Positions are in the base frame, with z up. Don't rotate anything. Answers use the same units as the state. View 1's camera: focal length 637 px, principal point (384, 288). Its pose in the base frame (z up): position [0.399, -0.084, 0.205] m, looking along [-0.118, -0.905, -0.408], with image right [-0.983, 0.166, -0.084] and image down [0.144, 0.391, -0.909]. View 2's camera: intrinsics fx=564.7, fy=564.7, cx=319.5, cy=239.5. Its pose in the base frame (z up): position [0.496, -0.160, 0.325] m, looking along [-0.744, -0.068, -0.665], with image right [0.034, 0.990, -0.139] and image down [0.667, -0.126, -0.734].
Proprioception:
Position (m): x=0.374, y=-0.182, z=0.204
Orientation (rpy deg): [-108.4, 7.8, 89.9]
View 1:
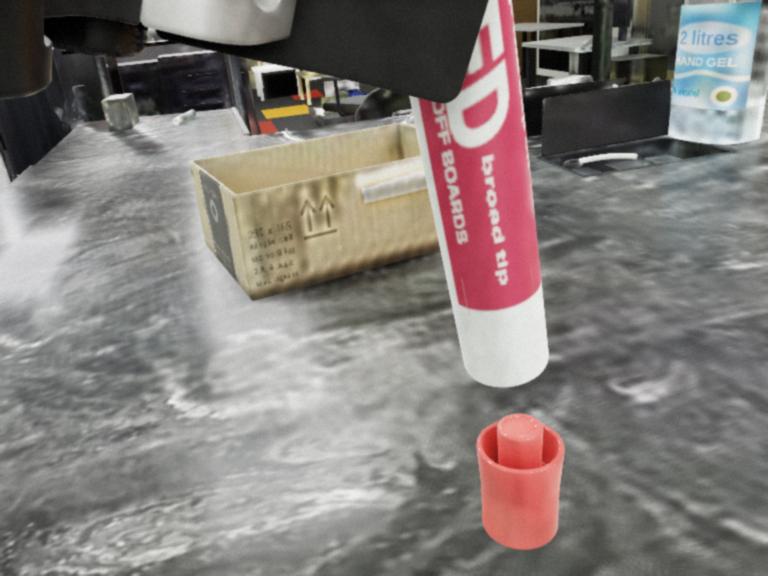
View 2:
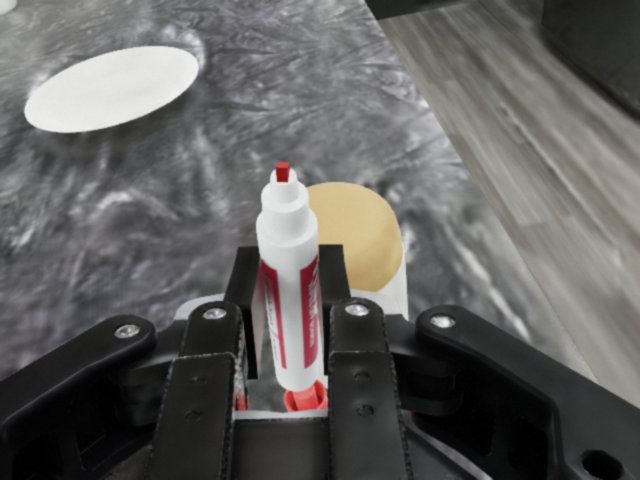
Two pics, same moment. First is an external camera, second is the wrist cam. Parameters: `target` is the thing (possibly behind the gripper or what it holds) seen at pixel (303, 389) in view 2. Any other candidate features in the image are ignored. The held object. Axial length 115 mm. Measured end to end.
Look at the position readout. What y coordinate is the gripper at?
-0.182 m
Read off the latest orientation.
[-108.4, 7.8, 89.9]
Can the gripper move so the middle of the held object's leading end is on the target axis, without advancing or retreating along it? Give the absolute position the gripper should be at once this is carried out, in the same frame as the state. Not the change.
x=0.371, y=-0.182, z=0.204
